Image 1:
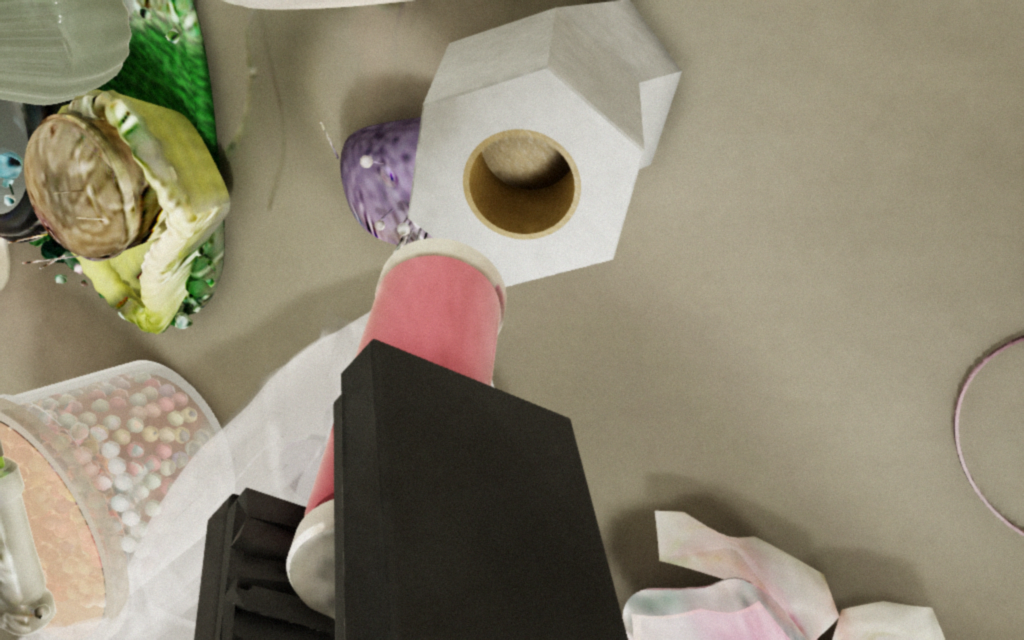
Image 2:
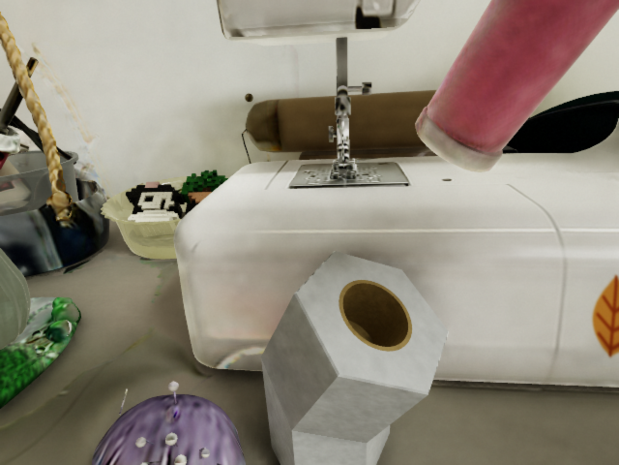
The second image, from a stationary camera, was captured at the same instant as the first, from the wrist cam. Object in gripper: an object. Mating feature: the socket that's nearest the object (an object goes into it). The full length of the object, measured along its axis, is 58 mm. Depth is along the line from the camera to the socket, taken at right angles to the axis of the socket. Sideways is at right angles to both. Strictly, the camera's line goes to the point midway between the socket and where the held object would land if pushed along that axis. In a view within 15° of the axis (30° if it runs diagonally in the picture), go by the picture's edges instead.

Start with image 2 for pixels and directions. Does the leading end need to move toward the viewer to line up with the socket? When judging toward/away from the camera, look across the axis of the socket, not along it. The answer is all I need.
yes
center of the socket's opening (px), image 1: (521, 186)
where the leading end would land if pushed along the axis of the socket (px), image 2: (357, 284)
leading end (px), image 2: (452, 145)
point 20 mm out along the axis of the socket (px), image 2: (408, 272)
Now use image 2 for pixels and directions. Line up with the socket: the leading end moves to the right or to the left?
right
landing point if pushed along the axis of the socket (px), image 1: (480, 152)
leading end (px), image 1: (443, 292)
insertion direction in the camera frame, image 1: [0.08, -0.56, 0.82]
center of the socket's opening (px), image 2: (375, 312)
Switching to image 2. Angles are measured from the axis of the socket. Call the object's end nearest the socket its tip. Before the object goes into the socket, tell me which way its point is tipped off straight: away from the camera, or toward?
Away
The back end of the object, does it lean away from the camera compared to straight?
No
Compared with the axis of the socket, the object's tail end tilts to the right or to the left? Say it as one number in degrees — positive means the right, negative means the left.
1
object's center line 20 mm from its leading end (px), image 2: (510, 63)
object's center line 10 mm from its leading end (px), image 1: (434, 329)
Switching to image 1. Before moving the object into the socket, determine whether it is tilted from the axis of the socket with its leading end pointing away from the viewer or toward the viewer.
toward
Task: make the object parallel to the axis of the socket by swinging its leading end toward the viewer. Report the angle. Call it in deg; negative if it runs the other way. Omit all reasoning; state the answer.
-2
